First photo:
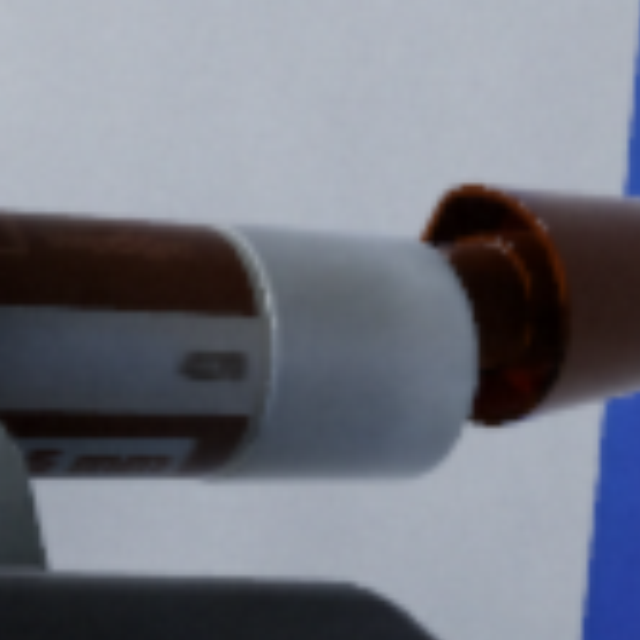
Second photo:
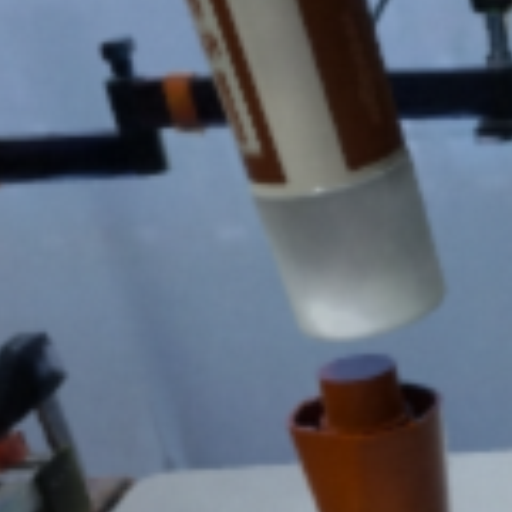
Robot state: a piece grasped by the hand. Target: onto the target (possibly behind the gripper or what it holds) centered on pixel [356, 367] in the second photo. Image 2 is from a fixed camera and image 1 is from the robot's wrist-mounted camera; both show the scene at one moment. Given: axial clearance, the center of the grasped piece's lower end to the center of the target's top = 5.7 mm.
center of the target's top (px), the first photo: (424, 309)
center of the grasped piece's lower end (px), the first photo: (397, 357)
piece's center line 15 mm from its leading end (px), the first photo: (220, 350)
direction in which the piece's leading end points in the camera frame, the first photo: [0.92, 0.08, 0.39]
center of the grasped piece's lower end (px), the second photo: (373, 308)
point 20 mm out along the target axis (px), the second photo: (318, 190)
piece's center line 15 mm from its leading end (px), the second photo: (333, 179)
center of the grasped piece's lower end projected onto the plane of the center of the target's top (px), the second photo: (382, 355)
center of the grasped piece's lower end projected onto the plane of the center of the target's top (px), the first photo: (456, 351)

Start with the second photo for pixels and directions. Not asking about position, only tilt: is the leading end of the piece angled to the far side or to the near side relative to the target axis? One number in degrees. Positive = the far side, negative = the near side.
+4

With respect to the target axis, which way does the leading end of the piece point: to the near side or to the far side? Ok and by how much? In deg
4° to the far side

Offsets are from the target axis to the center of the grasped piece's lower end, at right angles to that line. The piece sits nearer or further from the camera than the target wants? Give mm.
Further, 2.8 mm.

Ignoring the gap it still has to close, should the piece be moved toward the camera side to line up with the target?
Yes

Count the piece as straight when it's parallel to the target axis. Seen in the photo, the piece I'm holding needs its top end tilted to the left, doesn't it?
No

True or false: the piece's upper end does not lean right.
true

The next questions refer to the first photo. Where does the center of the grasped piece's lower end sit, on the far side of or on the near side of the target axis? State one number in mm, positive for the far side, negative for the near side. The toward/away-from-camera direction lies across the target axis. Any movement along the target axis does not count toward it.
-2.8

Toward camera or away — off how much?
2.8 mm toward the camera.

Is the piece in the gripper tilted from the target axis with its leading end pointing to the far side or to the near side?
near side

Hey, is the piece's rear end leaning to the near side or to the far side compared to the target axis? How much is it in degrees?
4° to the far side
